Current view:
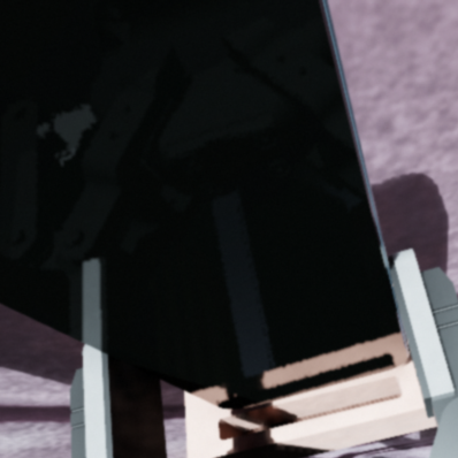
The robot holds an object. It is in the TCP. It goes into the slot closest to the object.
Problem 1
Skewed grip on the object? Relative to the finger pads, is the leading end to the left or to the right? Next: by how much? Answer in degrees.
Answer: 0 degrees
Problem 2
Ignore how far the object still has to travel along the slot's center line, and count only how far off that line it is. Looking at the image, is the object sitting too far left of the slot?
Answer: No
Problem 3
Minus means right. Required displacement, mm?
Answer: 4.4 mm
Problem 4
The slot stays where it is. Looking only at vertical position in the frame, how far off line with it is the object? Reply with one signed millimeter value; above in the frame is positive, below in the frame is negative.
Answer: +9.3 mm
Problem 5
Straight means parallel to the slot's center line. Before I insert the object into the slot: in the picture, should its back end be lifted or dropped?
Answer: Lifted
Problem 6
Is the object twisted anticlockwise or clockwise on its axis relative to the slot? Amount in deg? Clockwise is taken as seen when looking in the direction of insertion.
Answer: 1 degree anticlockwise
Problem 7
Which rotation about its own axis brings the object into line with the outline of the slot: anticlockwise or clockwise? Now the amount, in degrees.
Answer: 1 degree clockwise
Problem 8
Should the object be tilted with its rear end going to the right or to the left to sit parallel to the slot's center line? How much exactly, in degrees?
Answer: 1 degree left
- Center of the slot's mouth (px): [308, 408]
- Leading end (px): [316, 380]
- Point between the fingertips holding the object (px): [258, 307]
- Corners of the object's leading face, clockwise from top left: [238, 390], [393, 348], [398, 368], [240, 410]
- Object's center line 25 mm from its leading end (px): [296, 359]
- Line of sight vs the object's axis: 22 degrees
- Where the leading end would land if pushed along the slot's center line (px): [320, 384]
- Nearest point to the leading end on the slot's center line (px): [304, 404]
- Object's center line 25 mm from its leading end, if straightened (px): [295, 354]
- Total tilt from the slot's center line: 4 degrees
